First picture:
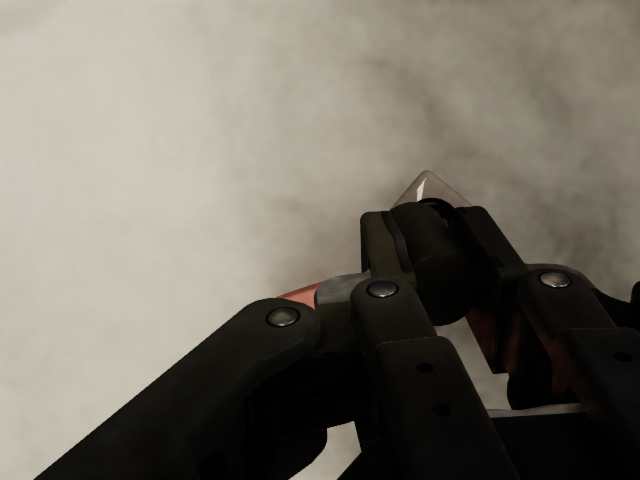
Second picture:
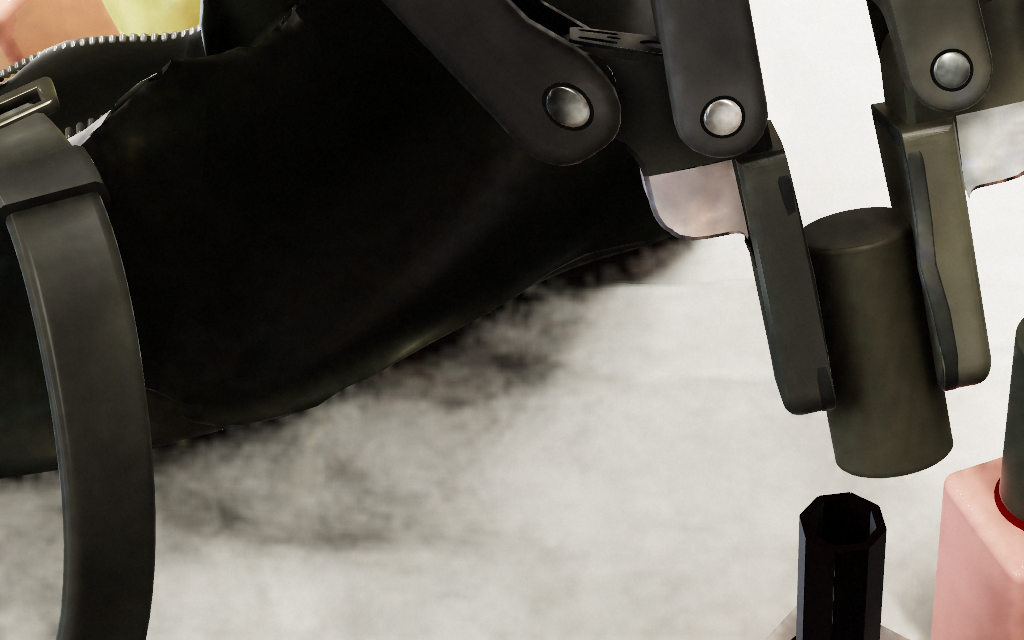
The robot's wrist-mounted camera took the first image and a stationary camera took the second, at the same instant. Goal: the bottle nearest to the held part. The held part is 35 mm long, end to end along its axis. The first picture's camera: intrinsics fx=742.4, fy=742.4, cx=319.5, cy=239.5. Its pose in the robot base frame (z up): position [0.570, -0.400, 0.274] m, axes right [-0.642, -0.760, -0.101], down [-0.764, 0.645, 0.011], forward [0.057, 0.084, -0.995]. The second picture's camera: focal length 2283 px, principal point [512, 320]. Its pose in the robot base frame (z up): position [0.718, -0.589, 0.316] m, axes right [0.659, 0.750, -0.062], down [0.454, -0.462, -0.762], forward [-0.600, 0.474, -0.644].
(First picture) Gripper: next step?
Tilt the held part's rear end 8.9° left and 19.8° toward the top of the picture, pivoting on its leading end. Move the held part 7.2 mm right and 1.8 mm toward the top of the picture. Then push it straight on.
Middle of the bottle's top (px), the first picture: [437, 226]
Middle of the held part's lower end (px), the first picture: [410, 233]
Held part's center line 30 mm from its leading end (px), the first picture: [435, 281]
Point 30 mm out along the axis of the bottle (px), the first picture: [445, 226]
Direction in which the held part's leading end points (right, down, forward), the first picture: [-0.06, -0.35, 0.94]
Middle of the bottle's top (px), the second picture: [842, 522]
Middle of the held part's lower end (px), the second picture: [894, 452]
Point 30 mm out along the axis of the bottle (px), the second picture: [849, 368]
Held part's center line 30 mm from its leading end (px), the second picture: [859, 258]
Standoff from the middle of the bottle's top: 11.7 mm
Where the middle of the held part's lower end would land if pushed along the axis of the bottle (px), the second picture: [890, 510]
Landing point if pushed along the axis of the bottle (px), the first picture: [410, 233]
